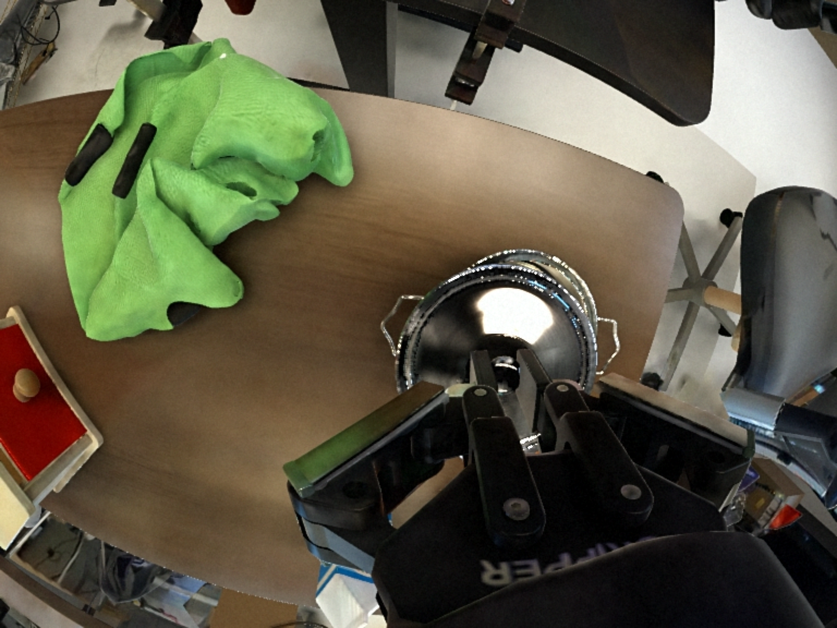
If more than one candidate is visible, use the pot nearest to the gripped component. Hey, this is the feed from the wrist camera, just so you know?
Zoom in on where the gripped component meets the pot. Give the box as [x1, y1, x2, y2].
[270, 170, 640, 540]
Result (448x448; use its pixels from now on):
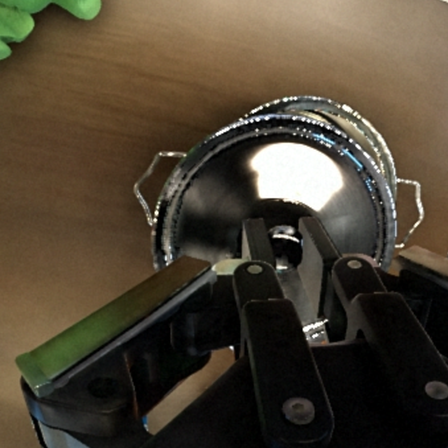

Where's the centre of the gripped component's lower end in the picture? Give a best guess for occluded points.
(277, 240)

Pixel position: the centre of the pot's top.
(301, 209)

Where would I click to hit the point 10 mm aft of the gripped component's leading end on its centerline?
(281, 248)

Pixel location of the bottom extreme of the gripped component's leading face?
(270, 338)

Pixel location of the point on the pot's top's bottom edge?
(291, 306)

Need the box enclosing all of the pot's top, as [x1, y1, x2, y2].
[190, 96, 397, 306]

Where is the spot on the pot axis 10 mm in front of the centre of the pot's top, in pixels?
(308, 216)

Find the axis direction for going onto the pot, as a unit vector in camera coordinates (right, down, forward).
[-0.08, -0.25, 0.97]

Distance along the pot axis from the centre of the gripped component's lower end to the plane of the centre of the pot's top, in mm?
24.6 mm

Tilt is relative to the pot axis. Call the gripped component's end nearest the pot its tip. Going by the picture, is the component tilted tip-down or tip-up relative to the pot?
tip-down

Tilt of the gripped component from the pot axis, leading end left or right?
right

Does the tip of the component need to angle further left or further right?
Further left

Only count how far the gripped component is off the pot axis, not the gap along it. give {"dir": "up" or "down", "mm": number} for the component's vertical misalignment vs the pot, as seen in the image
{"dir": "down", "mm": 4.0}

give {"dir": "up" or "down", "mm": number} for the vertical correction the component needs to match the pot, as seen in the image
{"dir": "up", "mm": 4.0}
